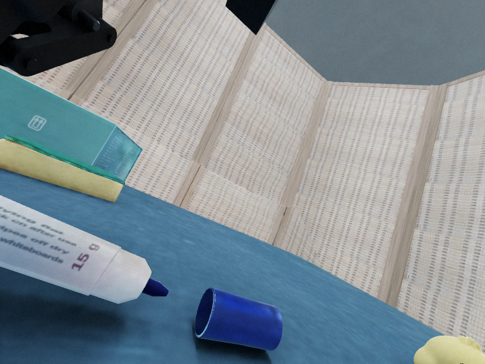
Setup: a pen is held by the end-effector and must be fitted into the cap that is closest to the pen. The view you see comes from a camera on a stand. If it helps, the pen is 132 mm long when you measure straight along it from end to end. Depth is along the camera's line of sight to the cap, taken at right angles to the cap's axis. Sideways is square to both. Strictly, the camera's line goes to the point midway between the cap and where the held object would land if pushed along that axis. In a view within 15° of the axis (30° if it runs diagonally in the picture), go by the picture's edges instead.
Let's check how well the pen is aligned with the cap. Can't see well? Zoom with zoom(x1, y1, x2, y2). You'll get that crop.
zoom(50, 174, 240, 364)
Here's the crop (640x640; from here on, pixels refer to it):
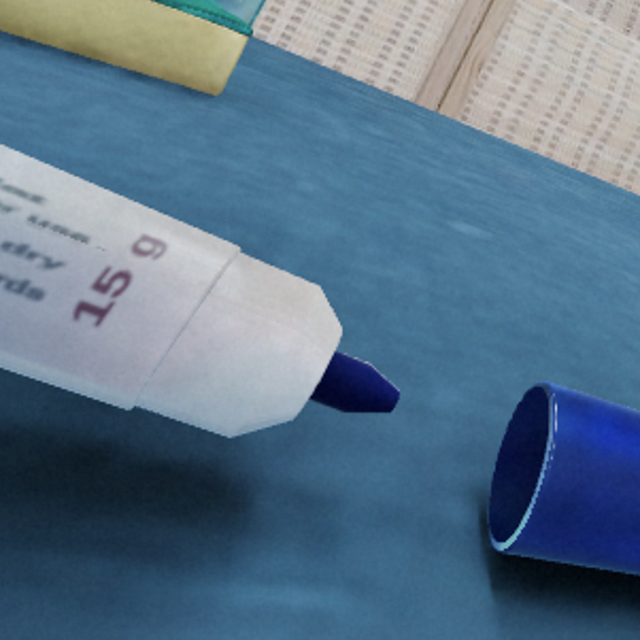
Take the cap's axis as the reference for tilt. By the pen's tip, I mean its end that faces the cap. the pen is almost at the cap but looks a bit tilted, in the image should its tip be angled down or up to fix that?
its tip should be angled up.
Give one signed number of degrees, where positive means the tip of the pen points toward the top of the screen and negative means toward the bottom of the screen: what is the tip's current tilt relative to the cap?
-5
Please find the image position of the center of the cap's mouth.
(518, 459)
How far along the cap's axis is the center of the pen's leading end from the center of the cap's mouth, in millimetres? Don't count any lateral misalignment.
14.7 mm
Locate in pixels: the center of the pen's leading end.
(394, 402)
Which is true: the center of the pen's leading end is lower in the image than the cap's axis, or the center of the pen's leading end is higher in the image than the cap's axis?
Higher
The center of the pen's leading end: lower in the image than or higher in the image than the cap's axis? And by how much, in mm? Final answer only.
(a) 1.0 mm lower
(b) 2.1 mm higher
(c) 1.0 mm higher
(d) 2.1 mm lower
b
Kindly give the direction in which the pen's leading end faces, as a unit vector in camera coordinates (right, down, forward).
[0.80, 0.53, 0.29]
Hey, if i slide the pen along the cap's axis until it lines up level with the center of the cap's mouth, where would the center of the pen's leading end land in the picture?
(528, 436)
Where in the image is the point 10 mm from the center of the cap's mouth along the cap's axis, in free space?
(428, 437)
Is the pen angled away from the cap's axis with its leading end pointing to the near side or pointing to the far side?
Far side
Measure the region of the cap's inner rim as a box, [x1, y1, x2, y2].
[489, 386, 549, 542]
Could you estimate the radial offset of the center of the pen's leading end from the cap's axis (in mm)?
2.4 mm
